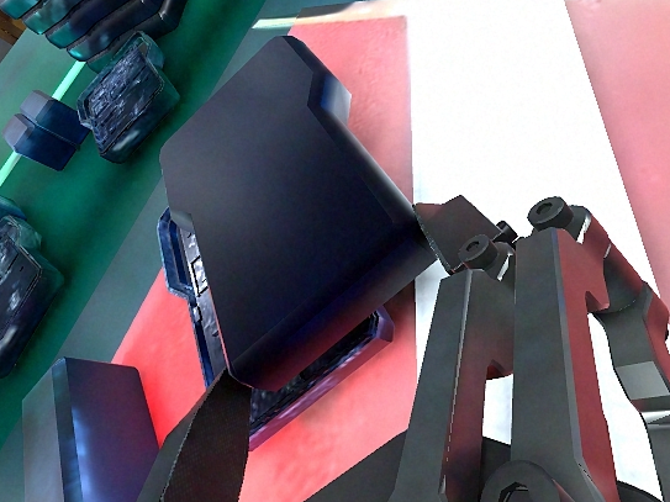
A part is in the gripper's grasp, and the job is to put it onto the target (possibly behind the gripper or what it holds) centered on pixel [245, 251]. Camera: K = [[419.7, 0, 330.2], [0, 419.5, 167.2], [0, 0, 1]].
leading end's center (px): [285, 191]
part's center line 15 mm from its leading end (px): [264, 176]
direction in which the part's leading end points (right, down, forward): [0.54, 0.46, 0.70]
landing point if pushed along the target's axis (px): [302, 202]
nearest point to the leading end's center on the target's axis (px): [226, 242]
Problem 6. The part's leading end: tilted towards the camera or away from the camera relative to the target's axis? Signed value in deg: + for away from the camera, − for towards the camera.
-1
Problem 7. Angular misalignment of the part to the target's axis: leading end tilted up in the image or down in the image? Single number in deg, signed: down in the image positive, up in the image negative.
0
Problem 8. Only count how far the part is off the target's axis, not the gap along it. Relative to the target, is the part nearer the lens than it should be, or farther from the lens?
Nearer
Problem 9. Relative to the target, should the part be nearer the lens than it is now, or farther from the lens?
Farther
